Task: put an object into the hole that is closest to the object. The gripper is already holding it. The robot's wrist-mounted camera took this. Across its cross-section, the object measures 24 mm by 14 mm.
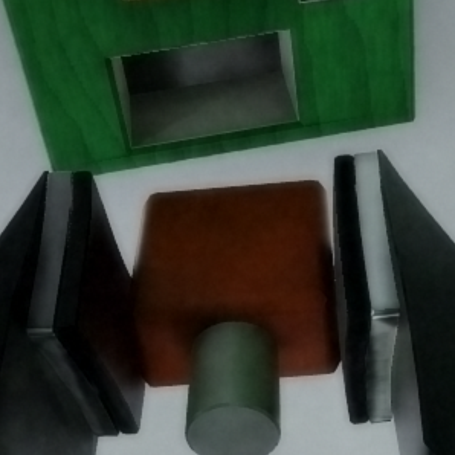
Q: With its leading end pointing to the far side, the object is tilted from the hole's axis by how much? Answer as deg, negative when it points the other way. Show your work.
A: If it were straight, the object would be seen about 39° from end-on
It's seen about 39° from end-on
Its back end leans 39 - 39 = 0°
Answer: 0
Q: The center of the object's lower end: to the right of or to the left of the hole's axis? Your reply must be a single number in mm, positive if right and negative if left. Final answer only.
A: 1.0
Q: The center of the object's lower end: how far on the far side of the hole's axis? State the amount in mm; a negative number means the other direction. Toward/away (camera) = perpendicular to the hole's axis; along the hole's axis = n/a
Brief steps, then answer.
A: Leading end at (239, 218), hole at (209, 93)
Gap along the axis ≈ 21.1 mm
Pushed straight in, it lands at (222, 132)
Its miss has a component of 40.5 px to the far side
Scale that way ≈ 5.6 px/mm
Offset = 40.5 / 5.6 = 7.2 mm
Answer: 7.2
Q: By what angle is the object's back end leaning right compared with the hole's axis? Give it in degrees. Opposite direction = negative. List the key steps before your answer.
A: Leading end at (239, 218)
30 mm back along its center line: (234, 391)
If it were straight, that would be at (272, 389)
The difference has a component of 38.1 px left
At about 9.18 px/mm, that's 38.1 / 9.18 = 4.2 mm
Its back end leans asin(4.2 / 30) = 8° that way, so its leading end points right
Answer: -8
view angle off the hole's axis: 32°
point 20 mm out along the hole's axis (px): (223, 172)
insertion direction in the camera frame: [-0.16, -0.57, 0.81]
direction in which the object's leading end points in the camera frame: [-0.02, -0.57, 0.82]
